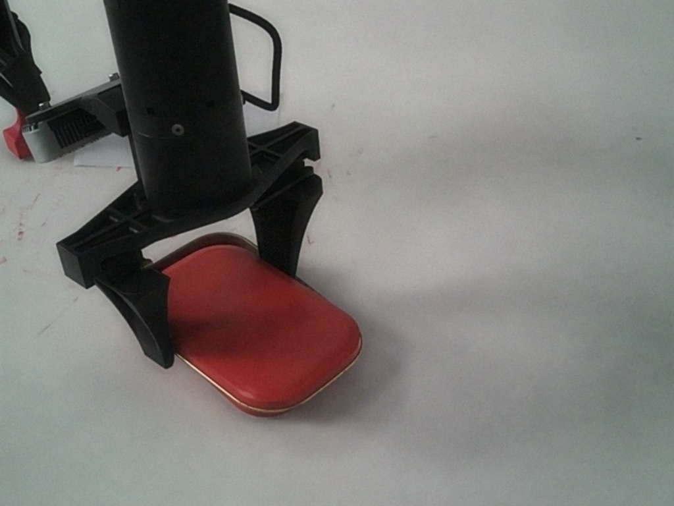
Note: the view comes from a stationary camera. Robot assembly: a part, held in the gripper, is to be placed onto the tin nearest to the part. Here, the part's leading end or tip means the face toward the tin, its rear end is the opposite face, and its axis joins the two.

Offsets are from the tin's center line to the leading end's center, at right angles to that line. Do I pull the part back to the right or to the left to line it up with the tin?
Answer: left

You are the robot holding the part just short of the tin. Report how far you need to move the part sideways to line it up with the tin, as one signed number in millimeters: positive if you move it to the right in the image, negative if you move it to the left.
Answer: -1.5 mm

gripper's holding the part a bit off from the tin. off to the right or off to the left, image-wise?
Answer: to the right

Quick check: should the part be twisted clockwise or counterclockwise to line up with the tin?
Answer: clockwise

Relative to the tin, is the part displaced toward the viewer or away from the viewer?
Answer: Toward the viewer

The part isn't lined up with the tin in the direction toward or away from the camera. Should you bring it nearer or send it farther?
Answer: Farther

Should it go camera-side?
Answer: No.

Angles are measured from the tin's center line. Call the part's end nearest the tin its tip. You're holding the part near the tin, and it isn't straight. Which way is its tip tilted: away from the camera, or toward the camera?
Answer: toward

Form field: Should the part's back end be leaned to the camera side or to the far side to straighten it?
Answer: The back end should be leaned 5° to the camera side.

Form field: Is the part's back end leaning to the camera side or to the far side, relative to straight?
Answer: The back end leans 5° to the far side.
